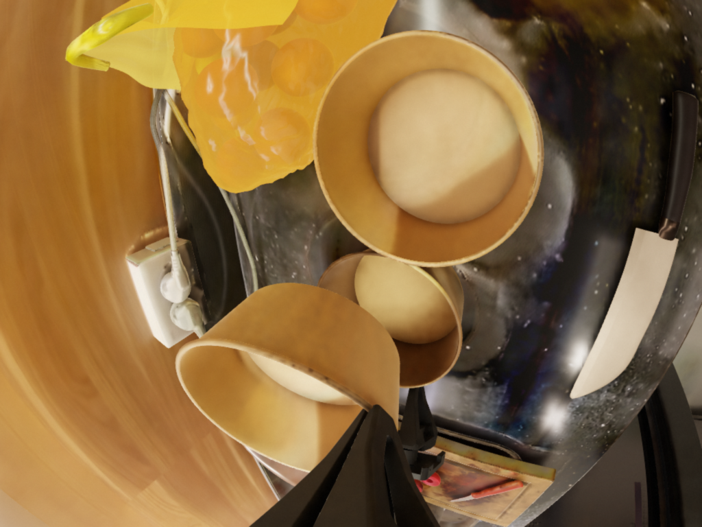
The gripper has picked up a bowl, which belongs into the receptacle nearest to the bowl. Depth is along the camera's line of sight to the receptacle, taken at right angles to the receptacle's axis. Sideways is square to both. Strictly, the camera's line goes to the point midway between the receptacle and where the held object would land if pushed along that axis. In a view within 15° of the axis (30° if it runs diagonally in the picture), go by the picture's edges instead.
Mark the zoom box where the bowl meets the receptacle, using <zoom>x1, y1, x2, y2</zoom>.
<zoom>240, 140, 600, 500</zoom>
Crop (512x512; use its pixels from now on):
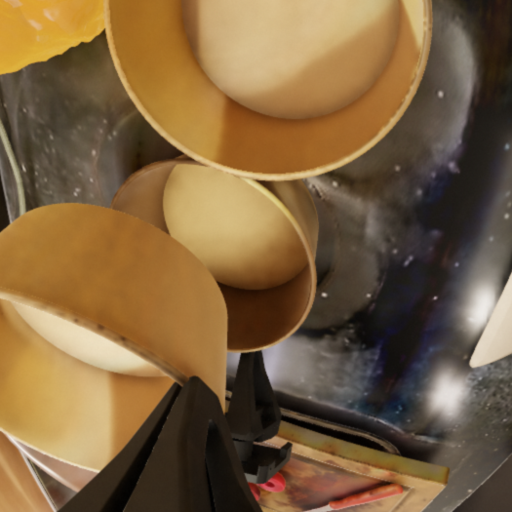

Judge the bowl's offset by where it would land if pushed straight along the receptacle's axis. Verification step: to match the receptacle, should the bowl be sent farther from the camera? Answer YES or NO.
YES

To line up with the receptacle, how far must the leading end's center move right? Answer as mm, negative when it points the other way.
+27

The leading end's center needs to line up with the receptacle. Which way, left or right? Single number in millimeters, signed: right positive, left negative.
+27

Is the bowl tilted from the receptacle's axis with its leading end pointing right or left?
Left

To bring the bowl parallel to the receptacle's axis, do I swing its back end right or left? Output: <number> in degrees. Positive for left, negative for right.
+15
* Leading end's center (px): (105, 302)
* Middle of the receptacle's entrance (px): (201, 268)
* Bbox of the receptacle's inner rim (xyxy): [109, 164, 310, 349]
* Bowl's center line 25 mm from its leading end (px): (87, 341)
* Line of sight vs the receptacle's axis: 43°
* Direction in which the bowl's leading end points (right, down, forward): [0.26, -0.51, 0.82]
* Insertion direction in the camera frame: [0.49, -0.38, 0.78]
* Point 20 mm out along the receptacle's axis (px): (186, 287)
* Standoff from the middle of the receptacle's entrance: 70 mm
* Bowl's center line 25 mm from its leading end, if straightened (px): (74, 334)
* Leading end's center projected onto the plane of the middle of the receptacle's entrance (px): (172, 234)
